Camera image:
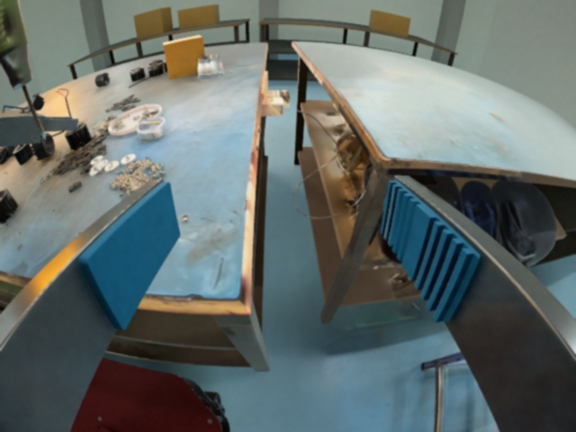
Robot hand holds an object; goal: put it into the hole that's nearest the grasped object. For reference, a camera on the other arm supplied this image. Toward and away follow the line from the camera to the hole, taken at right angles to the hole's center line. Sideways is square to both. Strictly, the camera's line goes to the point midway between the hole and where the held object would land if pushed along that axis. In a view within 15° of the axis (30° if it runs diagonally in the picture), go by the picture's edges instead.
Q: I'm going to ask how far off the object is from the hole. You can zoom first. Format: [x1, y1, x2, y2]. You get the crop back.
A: [30, 80, 130, 180]
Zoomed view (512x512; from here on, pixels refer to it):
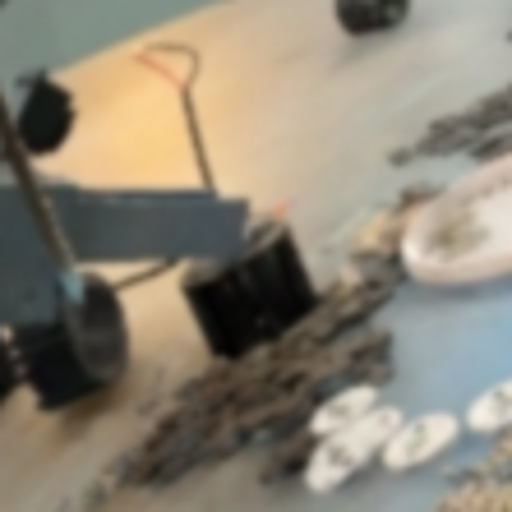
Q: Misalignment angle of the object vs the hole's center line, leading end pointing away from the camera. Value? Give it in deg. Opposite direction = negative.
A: 4.6
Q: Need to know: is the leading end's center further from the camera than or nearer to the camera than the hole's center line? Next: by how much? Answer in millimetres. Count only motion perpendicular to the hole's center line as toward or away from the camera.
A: Unclear from this view: probably between 23.0 mm nearer and 7.0 mm further. A closer look or another angle would help.
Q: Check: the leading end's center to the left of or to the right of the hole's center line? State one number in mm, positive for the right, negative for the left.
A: -4.0
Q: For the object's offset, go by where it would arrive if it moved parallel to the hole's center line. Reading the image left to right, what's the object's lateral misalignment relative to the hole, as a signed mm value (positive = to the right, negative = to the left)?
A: -4.0 mm
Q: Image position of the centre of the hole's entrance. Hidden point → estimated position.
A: [231, 249]
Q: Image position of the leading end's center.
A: [221, 250]
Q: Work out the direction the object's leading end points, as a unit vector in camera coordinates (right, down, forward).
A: [-0.04, 0.58, 0.81]
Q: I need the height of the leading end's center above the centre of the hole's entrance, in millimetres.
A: 2.5 mm
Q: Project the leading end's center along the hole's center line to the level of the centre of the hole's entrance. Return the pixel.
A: [223, 255]
